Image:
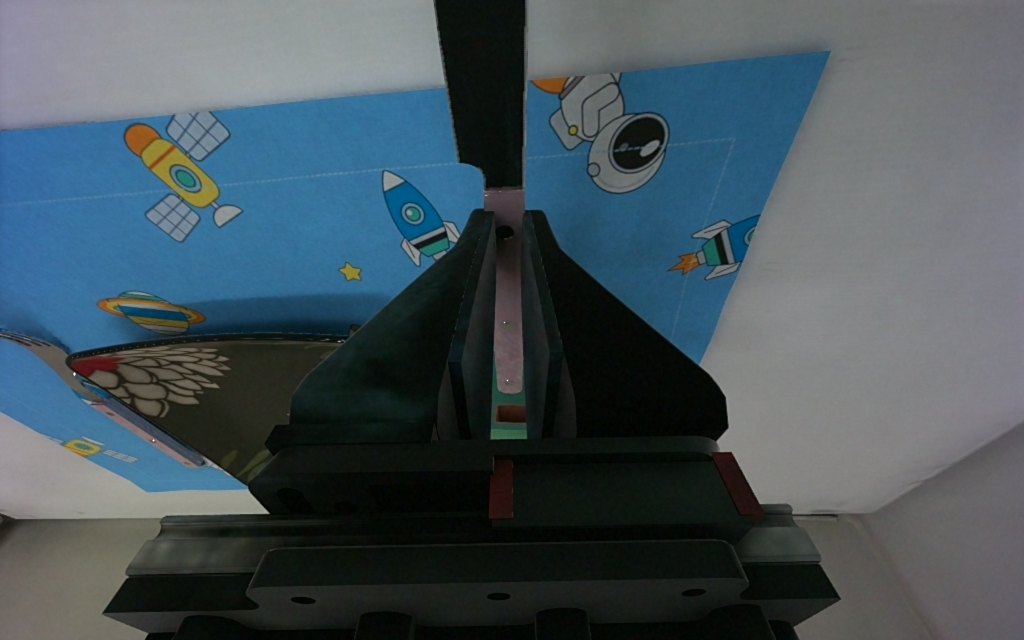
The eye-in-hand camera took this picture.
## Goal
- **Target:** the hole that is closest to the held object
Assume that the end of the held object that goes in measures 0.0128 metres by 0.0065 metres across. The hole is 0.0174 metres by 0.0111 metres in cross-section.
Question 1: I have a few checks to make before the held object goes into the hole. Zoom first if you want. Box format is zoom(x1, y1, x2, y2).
zoom(460, 360, 570, 470)
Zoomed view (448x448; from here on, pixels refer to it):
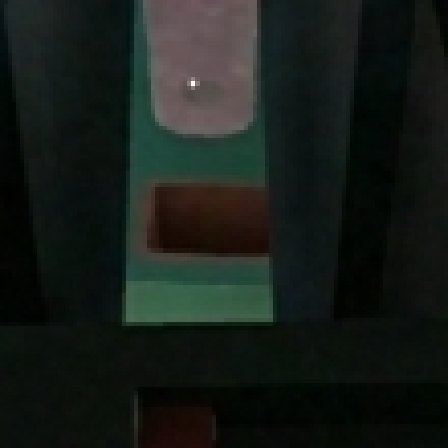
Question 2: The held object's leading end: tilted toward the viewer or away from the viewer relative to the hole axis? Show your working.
If it were straight, the held object would be seen about 36° from end-on
It's seen about 28° from end-on
Its tail end leans 36 - 28 = 8° toward the viewer, so its leading end points away from the viewer
Final answer: away
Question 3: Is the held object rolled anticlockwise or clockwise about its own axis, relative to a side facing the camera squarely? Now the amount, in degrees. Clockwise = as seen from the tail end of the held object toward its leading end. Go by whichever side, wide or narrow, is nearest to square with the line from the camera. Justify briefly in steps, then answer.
Across its leading end, its midline runs from (170, 115) to (239, 116)
Square to the camera, that would run from (170, 117) to (239, 114)
So it's rolled about 4° clockwise
Final answer: 4 degrees clockwise
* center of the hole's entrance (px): (211, 219)
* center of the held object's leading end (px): (204, 116)
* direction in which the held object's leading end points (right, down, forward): [0.01, 0.63, 0.78]
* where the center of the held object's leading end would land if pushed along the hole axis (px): (208, 209)
